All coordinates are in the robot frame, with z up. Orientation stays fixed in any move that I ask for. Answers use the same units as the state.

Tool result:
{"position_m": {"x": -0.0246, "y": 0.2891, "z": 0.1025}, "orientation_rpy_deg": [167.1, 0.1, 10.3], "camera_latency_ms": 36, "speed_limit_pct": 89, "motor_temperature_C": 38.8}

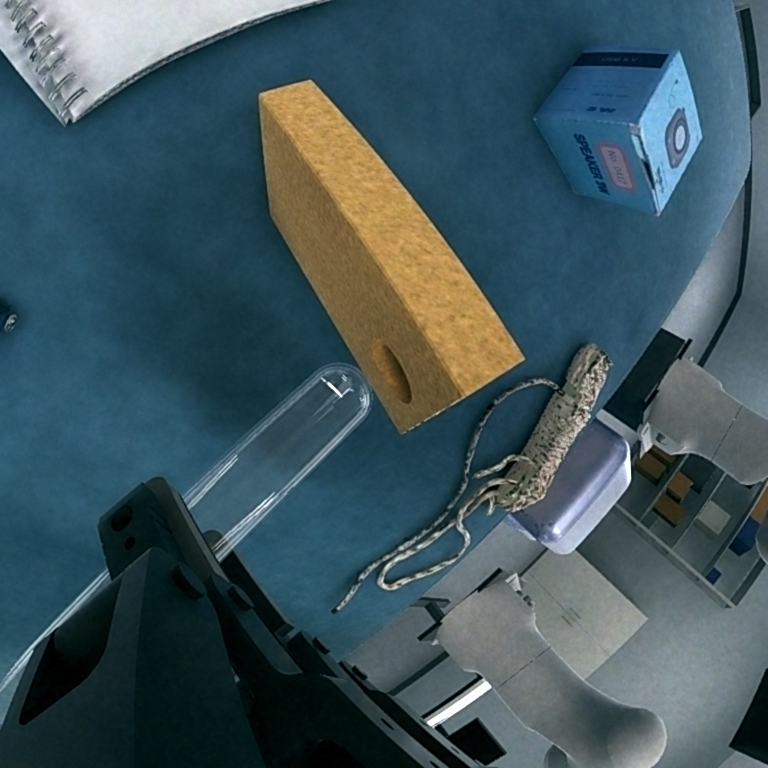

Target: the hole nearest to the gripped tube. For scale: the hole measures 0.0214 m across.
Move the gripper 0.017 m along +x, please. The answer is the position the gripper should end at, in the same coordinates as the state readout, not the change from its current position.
{"x": -0.0076, "y": 0.2891, "z": 0.1025}
